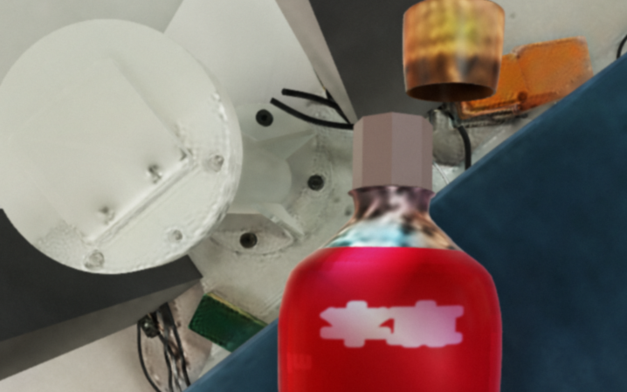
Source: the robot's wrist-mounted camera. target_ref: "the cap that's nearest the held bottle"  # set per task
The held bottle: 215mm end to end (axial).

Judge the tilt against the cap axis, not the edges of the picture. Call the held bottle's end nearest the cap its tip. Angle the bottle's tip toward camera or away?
toward

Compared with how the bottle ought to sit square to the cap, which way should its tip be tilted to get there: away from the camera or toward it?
Toward it

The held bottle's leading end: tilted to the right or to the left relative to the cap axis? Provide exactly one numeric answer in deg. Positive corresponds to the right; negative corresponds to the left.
-1

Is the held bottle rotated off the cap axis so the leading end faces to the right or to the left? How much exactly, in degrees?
1° left

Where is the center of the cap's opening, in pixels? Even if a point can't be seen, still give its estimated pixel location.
(450, 92)

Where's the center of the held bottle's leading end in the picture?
(392, 125)

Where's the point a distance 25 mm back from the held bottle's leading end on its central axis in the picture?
(391, 203)

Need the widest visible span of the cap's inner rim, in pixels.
85

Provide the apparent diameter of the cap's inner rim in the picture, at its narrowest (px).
19

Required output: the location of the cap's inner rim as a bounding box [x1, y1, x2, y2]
[408, 82, 493, 101]

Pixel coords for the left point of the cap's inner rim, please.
(408, 92)

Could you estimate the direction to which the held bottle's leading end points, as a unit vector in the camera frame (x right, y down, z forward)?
[0.02, -0.99, 0.10]

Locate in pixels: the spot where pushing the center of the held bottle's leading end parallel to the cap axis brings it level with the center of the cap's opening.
(393, 93)

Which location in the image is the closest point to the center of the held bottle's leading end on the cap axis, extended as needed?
(449, 125)
